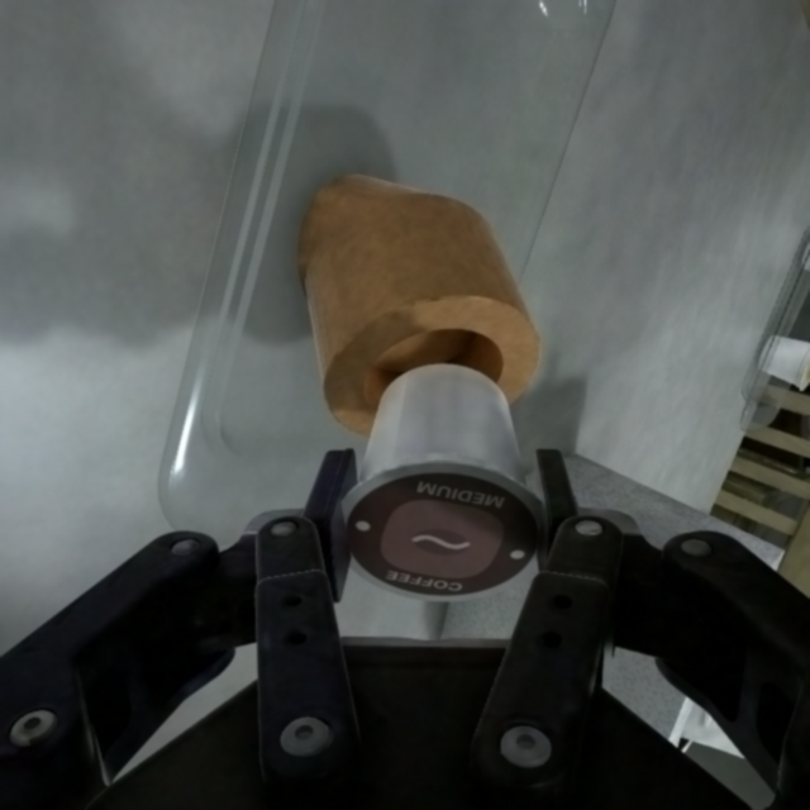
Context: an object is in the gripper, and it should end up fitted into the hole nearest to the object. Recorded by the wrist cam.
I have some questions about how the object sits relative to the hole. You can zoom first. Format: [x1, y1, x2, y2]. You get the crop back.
[180, 200, 590, 610]
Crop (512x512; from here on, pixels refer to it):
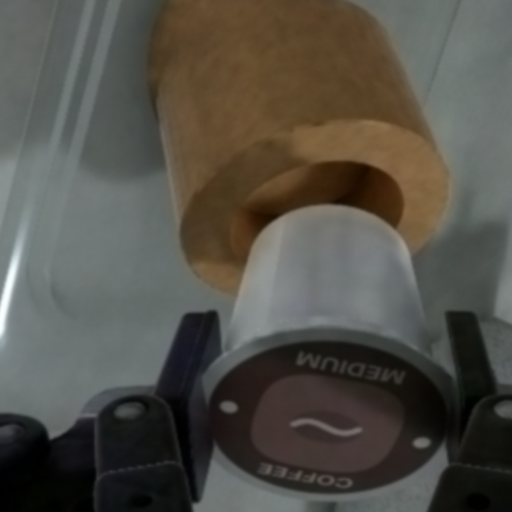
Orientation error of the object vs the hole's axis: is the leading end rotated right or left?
Right
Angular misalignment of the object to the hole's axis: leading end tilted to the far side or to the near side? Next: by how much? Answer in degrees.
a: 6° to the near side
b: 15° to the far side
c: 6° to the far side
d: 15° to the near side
b
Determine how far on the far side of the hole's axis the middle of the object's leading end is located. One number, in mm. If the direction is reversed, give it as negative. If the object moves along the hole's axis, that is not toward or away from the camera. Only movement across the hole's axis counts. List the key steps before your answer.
Leading end at (329, 267), hole at (317, 223)
Gap along the axis ≈ 13.1 mm
Pushed straight in, it lands at (315, 223)
Its miss has a component of 0.8 px to the near side
Scale that way ≈ 2.66 px/mm
Offset = 0.8 / 2.66 = 0.3 mm
Answer: -0.3
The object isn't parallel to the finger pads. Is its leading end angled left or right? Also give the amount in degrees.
0°
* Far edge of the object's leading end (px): (341, 324)
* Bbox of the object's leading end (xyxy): [248, 203, 411, 325]
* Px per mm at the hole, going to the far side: 2.7
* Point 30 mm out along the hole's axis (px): (349, 330)
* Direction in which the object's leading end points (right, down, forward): [0.05, -0.65, 0.75]
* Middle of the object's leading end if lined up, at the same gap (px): (331, 268)
